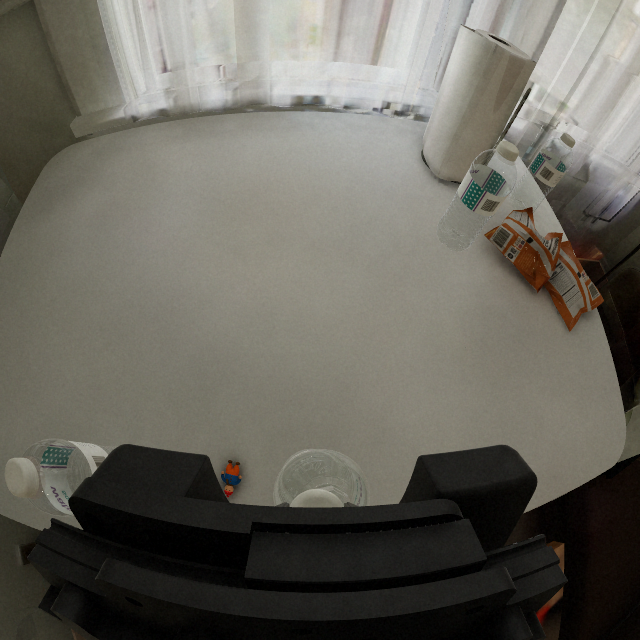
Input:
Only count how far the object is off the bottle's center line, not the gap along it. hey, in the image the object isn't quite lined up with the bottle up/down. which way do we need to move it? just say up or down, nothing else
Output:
up
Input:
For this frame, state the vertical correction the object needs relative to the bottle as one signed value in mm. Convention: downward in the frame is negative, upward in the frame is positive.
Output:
+2.8 mm
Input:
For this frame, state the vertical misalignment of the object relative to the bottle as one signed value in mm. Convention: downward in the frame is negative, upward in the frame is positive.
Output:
-2.8 mm
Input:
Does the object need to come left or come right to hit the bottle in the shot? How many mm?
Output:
Right, 7.1 mm
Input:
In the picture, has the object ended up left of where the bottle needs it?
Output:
Yes
